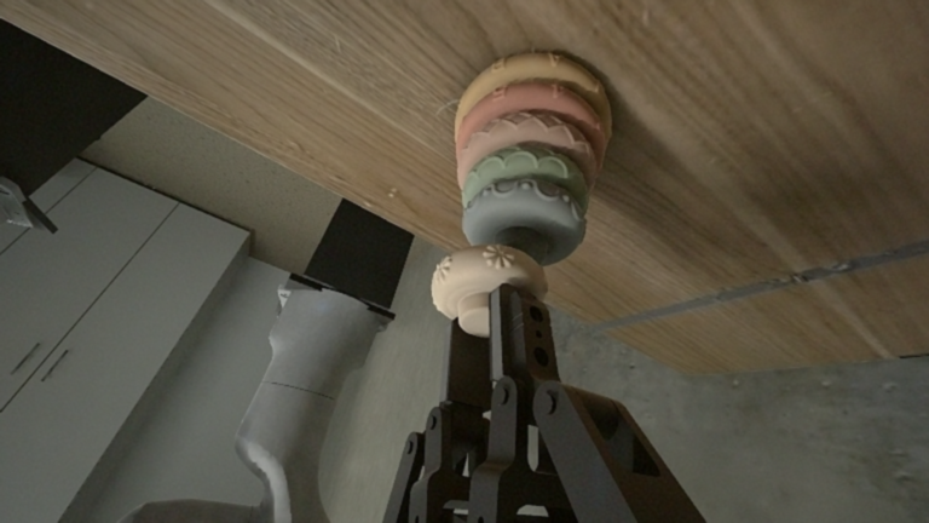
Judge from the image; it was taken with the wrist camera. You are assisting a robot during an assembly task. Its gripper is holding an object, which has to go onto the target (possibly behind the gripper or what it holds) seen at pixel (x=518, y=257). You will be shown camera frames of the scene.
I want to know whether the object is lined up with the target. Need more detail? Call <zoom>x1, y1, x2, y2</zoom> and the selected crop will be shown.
<zoom>400, 190, 560, 350</zoom>
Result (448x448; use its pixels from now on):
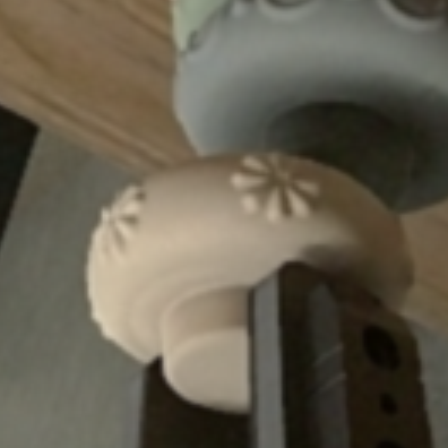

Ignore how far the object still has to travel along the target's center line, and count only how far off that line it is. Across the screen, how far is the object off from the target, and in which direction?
13.1 mm to the left

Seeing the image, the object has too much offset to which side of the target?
The left

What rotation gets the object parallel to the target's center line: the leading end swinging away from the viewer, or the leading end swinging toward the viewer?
Toward

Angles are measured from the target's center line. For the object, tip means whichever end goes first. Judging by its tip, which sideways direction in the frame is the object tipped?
Left

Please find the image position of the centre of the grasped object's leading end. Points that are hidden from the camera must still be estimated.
(246, 237)

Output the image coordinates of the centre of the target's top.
(331, 187)

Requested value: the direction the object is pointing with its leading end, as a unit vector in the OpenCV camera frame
[0.04, -0.78, 0.62]

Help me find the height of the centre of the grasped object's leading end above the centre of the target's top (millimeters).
12.1

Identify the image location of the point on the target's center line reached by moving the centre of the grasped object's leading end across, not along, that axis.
(324, 247)

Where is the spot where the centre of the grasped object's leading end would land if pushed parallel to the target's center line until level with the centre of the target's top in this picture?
(256, 178)
